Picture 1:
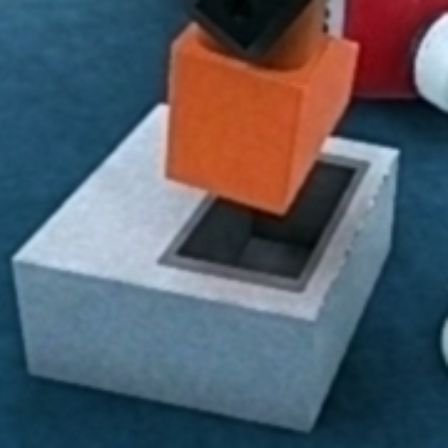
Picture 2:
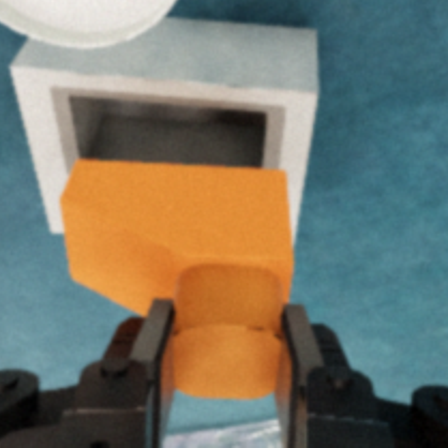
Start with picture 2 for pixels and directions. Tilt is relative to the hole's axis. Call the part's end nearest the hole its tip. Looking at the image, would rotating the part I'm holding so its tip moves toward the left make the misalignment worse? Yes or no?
Yes

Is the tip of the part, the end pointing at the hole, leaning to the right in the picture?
No

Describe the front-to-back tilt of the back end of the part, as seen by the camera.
Leaning toward the camera

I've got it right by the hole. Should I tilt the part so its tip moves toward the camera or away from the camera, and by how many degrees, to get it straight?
Tip toward the camera, 8°

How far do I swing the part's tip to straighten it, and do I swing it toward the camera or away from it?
8°, toward the camera

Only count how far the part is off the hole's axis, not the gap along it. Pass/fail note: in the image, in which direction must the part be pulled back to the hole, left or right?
Left

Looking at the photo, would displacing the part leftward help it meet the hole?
Yes
